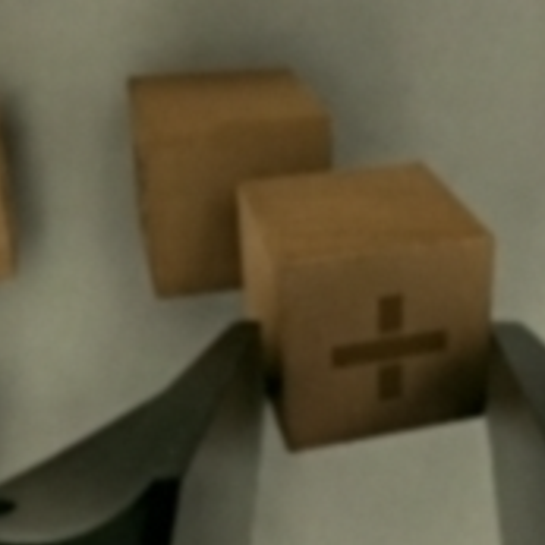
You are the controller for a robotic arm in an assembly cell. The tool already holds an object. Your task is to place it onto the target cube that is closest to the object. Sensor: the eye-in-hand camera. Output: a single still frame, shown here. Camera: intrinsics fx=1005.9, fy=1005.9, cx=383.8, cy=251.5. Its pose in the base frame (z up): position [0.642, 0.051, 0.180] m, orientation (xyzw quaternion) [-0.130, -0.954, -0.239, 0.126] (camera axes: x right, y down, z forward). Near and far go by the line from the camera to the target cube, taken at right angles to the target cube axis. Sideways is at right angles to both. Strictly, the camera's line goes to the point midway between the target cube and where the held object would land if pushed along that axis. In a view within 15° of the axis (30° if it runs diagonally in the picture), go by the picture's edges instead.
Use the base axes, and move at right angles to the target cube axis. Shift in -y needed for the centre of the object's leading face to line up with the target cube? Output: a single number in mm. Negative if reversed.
8.4

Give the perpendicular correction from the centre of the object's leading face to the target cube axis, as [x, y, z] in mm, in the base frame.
[11.3, -8.4, 0.0]

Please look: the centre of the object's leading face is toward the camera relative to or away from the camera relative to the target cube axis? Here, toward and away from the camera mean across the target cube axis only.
away

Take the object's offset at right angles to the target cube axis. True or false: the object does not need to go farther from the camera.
True

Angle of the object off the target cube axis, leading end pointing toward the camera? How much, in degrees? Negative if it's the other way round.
-1

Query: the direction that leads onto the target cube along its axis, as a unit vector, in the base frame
[0.00, 0.00, -1.00]

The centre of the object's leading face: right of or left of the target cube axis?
right

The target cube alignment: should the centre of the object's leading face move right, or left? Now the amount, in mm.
9.3 mm left

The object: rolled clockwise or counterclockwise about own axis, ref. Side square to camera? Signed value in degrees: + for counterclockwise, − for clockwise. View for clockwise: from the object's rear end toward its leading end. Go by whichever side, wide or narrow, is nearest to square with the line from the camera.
-26
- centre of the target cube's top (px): [243, 210]
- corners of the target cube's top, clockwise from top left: [141, 127], [334, 114], [333, 282], [155, 303]
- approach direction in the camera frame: [-0.30, -0.42, 0.85]
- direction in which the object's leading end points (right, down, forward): [-0.30, -0.42, 0.86]
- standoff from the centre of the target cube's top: 8.7 mm
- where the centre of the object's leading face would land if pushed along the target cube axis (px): [320, 233]
